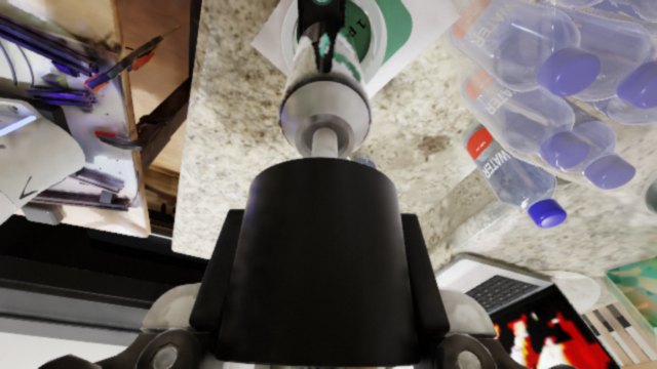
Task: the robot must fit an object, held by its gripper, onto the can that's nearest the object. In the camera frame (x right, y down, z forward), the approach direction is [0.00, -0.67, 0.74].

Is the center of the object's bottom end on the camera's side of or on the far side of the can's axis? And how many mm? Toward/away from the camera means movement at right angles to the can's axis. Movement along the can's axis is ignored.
camera's side, 4.5 mm
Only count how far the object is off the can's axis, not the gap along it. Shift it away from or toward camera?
Away
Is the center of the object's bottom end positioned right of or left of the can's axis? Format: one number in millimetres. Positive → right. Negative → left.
-0.2
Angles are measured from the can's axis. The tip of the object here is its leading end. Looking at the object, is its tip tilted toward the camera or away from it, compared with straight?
toward
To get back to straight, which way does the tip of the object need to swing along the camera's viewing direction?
Away from the camera
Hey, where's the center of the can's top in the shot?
[324, 158]
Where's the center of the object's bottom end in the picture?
[323, 200]
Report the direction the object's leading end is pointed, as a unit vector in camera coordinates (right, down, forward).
[0.02, -0.85, 0.53]
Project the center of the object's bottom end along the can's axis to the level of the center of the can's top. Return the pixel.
[324, 150]
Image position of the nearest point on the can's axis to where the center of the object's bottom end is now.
[323, 209]
